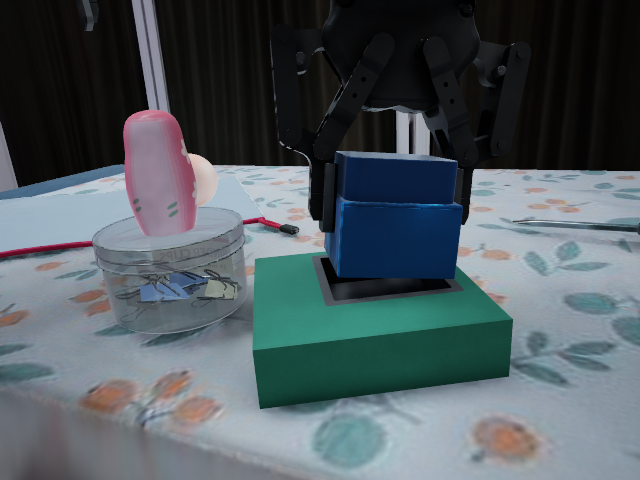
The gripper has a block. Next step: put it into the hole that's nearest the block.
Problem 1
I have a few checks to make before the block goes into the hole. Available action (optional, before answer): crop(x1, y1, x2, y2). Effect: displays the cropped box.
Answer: crop(240, 130, 520, 410)
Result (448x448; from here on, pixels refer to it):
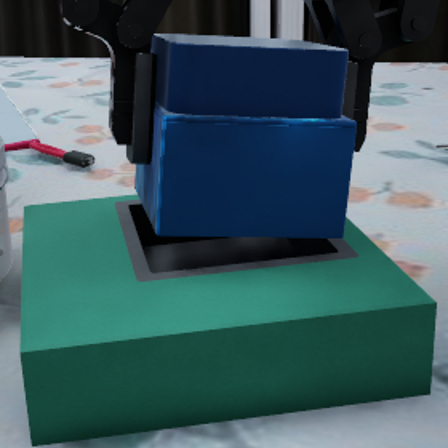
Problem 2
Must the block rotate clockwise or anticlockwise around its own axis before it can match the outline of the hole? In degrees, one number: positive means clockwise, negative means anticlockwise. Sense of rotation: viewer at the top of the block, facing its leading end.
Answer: -1
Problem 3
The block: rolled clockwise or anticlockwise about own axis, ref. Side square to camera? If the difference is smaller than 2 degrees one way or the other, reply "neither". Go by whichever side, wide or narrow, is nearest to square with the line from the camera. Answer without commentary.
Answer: anticlockwise
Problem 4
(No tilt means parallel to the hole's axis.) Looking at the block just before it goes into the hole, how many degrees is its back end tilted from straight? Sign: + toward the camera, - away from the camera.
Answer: -6°
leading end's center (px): (229, 210)
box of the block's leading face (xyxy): [134, 187, 344, 238]
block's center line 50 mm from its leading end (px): (240, 72)
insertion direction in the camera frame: [0.07, 0.94, 0.32]
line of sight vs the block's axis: 75 degrees
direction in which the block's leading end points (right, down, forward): [-0.05, 0.97, 0.23]
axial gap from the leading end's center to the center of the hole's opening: 6.8 mm
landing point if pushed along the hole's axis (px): (229, 227)
